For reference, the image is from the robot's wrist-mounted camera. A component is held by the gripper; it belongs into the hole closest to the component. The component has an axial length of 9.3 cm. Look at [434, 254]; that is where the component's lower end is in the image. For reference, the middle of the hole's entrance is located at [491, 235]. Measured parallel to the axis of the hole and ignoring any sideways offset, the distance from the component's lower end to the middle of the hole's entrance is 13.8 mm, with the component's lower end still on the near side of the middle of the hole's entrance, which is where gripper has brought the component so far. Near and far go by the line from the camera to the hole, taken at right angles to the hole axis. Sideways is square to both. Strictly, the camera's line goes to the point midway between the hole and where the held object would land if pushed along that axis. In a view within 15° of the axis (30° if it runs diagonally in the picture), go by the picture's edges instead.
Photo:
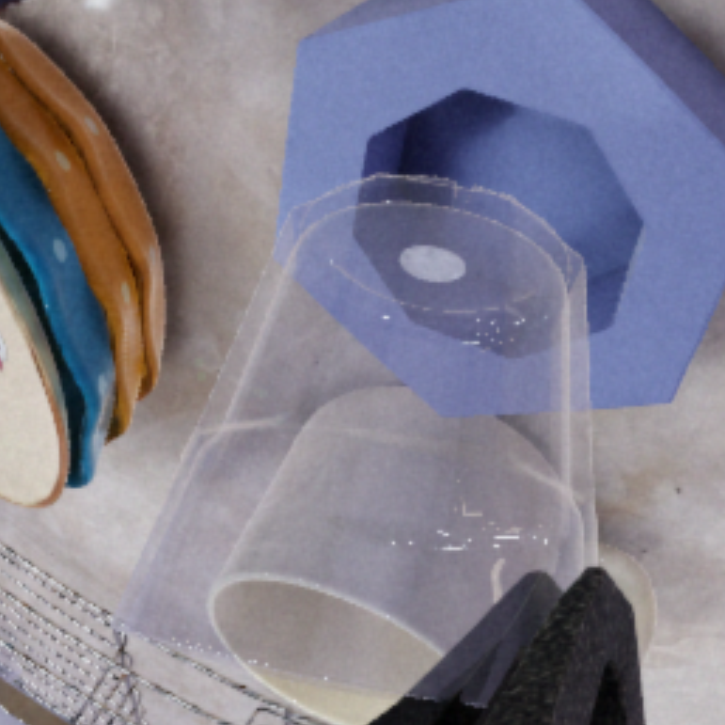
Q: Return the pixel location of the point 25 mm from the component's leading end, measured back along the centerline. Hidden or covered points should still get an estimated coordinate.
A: [415, 357]
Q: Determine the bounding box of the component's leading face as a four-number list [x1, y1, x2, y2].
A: [301, 171, 571, 318]
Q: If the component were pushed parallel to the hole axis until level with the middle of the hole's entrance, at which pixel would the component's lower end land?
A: [454, 224]
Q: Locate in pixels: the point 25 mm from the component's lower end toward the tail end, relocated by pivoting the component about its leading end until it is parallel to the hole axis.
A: [390, 319]
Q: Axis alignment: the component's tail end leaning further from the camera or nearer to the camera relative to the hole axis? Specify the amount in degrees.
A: 20° further
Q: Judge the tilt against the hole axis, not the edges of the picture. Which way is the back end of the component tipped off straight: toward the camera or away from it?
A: The back end is tipped away from the camera.
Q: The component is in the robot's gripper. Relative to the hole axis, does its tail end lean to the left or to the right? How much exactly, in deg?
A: 19° right
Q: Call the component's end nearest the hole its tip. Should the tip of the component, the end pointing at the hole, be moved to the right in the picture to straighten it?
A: Yes
